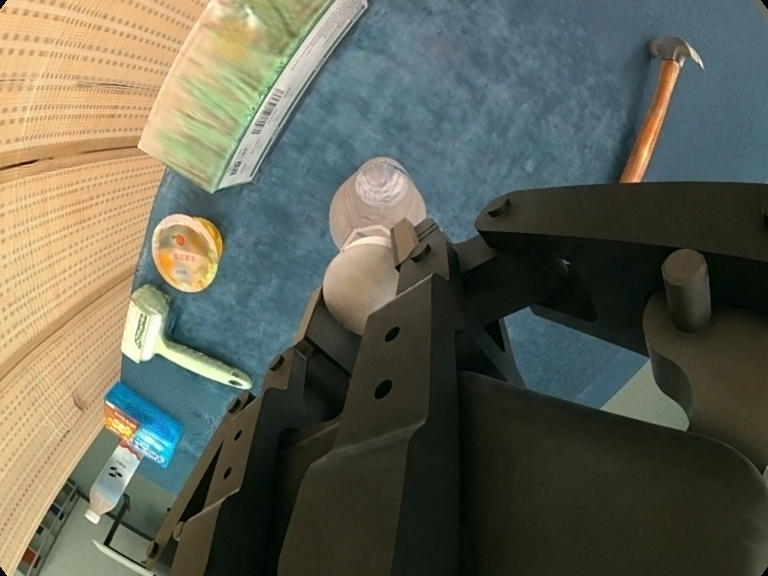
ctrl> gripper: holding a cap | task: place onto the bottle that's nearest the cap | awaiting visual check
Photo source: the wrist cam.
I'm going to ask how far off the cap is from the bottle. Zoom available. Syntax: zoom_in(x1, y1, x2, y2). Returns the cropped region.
zoom_in(320, 190, 470, 340)
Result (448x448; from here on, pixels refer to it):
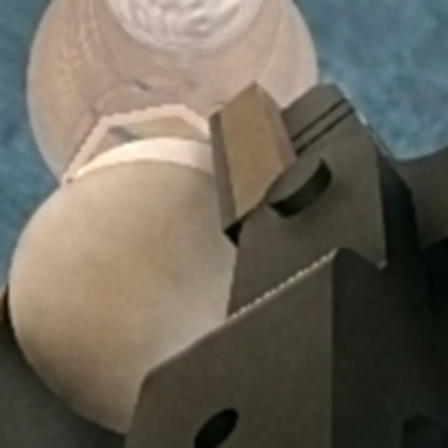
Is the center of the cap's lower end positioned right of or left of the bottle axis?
Right
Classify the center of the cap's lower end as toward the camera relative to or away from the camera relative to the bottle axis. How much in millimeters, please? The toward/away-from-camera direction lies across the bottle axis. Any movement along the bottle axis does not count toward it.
Away, 3.9 mm
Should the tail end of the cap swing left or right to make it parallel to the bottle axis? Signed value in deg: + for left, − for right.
-7
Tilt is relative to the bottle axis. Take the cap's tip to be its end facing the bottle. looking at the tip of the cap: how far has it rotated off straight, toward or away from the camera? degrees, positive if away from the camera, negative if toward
+6°
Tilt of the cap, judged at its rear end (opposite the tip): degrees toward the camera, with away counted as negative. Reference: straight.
6°
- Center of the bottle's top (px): (159,198)
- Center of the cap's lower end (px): (168,268)
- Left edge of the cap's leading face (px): (40,251)
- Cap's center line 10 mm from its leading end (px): (155,296)
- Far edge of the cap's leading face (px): (154,388)
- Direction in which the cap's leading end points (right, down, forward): [0.11, -0.31, 0.94]
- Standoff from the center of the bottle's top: 12.6 mm
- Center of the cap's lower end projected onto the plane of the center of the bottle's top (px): (171,228)
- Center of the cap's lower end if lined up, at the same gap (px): (154,235)
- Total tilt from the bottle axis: 9°
